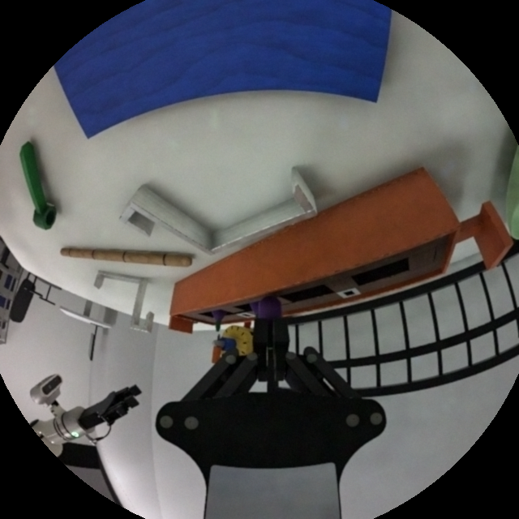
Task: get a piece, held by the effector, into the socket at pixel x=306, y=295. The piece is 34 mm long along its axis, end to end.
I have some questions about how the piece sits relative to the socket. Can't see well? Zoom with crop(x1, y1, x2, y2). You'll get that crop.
crop(130, 200, 360, 430)
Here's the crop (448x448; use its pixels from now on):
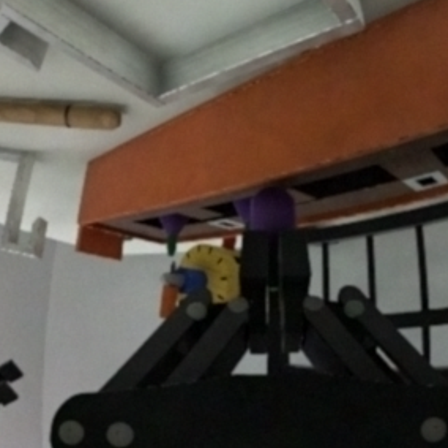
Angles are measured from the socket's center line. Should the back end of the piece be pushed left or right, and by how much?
Left, 2°
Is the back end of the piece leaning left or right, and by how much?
Right, 2°
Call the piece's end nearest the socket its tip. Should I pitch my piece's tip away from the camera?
No.
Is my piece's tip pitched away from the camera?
Yes.
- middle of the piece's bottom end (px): (272, 193)
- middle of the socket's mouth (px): (343, 185)
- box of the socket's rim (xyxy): [283, 163, 401, 201]
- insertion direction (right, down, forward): [0.02, -0.88, 0.48]
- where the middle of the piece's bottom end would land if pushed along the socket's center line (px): (272, 184)
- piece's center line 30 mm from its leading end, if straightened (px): (271, 280)
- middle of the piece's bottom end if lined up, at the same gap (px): (343, 194)
